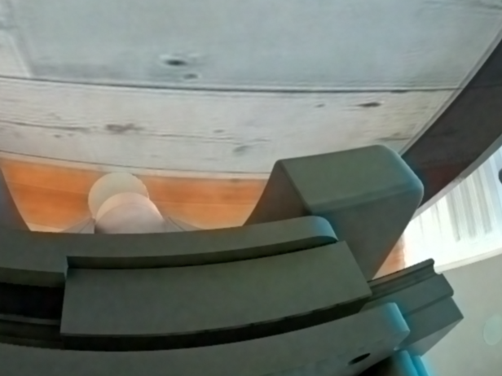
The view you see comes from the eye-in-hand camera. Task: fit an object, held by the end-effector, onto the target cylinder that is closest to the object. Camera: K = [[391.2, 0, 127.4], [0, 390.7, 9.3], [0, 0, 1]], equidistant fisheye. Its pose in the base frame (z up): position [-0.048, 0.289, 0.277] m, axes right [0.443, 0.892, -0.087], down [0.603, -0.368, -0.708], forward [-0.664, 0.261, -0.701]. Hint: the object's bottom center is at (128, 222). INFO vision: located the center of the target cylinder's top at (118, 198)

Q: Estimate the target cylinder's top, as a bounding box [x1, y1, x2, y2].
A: [88, 171, 148, 227]
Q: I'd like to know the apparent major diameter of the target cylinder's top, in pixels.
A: 61
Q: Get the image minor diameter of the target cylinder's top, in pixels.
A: 55
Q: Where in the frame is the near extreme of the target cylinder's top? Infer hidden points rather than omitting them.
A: (128, 225)
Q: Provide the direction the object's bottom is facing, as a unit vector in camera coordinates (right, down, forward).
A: [-0.04, 0.31, 0.95]
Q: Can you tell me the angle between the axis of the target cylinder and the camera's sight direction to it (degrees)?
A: 19
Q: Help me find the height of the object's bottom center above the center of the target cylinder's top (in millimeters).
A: 9.3
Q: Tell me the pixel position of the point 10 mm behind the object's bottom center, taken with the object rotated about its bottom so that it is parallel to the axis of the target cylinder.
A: (126, 217)
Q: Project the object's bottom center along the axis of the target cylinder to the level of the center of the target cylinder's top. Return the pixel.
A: (129, 227)
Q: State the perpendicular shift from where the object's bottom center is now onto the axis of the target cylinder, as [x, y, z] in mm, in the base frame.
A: [-15.8, 1.4, 0.0]
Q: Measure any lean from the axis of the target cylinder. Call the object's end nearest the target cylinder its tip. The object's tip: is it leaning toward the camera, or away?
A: away
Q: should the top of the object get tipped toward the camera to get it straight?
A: no
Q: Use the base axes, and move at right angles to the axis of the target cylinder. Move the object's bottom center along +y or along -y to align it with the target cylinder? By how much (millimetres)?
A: 1.4 mm +y
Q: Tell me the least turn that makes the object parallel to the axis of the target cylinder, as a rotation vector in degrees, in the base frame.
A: [-6, -27, 0]
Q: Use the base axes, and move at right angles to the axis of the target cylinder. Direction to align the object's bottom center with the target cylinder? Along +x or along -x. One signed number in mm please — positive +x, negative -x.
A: -15.8
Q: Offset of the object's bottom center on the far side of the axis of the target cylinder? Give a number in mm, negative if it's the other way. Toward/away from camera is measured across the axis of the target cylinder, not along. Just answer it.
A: -15.8
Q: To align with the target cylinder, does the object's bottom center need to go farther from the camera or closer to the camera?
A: farther
